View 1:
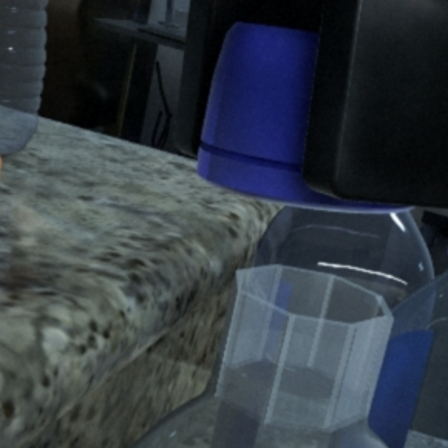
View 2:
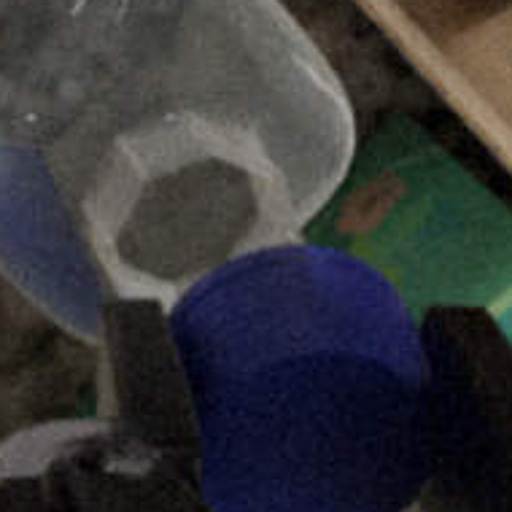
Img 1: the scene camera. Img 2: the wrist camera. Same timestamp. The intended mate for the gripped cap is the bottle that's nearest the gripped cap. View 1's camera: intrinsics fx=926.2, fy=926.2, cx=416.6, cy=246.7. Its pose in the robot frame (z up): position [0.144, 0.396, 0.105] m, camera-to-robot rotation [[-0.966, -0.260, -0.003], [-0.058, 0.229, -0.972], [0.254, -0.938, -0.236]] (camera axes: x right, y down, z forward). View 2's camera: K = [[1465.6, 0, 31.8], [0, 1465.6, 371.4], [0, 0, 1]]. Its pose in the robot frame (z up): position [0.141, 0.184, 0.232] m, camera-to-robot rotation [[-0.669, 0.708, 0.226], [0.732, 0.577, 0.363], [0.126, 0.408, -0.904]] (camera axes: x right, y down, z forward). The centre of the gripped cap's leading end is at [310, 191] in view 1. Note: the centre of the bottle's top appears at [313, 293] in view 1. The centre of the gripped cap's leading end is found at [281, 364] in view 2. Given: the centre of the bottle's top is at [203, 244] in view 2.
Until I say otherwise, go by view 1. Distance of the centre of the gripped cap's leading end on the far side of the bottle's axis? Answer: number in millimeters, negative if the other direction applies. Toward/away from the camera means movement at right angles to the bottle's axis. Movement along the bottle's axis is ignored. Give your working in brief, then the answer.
View 1: leading end at [310, 191], bottle at [313, 293]
View 2: leading end at [281, 364], bottle at [203, 244]
Let g be the gap along the axis, d the offset away from view 1's camera, and s the offset to the right in view 1
s ≈ -4.0 mm
In view 1 it looks 13.8 mm out along the axis: 0.95 g + 0.31 d = 13.8
In view 2 it looks 17.0 mm out along the axis: 0.4 g - 0.87 d - 0.29 s = 17.0
Solving: g = 17.8 mm, d = -10.0 mm
=> -10.0
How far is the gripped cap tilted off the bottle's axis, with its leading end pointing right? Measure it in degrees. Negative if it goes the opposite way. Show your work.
Leading end at [310, 191]
10 mm back along its center line: [319, 120]
If it were straight, that would be at [327, 122]
The difference has a component of 7.8 px left
At about 7.3 px/mm, that's 7.8 / 7.3 = 1.1 mm
Its back end leans asin(1.1 / 10) = 6° that way, so its leading end points right
=> 6
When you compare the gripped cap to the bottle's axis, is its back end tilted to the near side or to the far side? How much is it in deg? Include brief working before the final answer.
Leading end at [310, 191]
10 mm back along its center line: [319, 120]
If it were straight, that would be at [327, 122]
The difference has a component of 0.6 px to the far side
At about 0.97 px/mm, that's 0.6 / 0.97 = 0.6 mm
Its back end leans asin(0.6 / 10) = 3° that way, so its leading end points to the near side
=> 3° to the far side
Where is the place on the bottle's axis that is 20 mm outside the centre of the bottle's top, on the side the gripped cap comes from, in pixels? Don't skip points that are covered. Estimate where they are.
[344, 170]
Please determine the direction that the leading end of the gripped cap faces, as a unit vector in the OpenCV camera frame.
[-0.15, 0.97, 0.19]
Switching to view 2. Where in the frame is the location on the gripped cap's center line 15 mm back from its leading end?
[304, 426]
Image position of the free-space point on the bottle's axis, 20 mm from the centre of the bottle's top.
[244, 302]
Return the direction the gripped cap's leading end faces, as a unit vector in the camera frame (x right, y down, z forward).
[-0.02, -0.46, 0.89]
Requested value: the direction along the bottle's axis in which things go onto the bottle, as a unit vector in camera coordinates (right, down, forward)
[-0.13, -0.41, 0.90]
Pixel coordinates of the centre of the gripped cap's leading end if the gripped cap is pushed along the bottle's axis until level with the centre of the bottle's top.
[243, 308]
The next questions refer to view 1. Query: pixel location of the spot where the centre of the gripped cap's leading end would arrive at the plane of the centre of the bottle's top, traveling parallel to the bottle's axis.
[282, 308]
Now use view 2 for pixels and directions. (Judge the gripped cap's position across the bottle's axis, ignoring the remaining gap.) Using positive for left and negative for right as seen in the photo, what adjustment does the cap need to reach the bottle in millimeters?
+5.7 mm
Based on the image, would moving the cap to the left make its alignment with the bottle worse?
No
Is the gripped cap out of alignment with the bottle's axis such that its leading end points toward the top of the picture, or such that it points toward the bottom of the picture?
Up
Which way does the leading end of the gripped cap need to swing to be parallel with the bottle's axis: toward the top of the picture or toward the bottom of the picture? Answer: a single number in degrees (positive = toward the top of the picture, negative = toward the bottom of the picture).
-3
